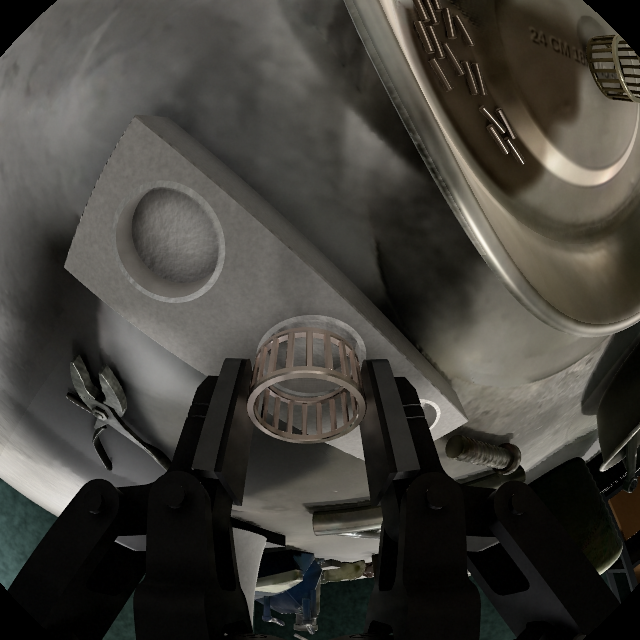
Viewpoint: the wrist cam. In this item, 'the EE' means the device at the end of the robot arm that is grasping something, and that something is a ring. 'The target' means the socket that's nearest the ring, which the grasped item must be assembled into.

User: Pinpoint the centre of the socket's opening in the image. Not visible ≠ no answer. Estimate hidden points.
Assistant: (311, 360)
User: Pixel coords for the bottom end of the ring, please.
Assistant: (306, 368)
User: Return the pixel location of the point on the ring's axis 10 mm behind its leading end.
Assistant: (306, 392)
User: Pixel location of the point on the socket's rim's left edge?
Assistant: (262, 361)
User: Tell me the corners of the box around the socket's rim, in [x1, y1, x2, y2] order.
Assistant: [262, 320, 360, 393]
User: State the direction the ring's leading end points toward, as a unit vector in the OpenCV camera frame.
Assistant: [-0.03, -0.57, 0.82]
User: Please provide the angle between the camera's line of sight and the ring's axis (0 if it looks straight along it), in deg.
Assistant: 45 deg
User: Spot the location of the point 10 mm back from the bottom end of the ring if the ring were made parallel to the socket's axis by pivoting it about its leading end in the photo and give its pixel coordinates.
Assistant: (307, 392)
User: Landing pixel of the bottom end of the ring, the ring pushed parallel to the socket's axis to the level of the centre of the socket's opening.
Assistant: (306, 339)
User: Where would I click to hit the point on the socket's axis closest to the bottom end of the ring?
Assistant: (312, 390)
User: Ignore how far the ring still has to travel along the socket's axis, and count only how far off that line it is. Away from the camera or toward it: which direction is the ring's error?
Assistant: Toward the camera.
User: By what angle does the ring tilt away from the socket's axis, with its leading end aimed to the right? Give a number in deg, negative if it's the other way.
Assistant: 1
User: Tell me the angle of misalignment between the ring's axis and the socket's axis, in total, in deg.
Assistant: 1 deg
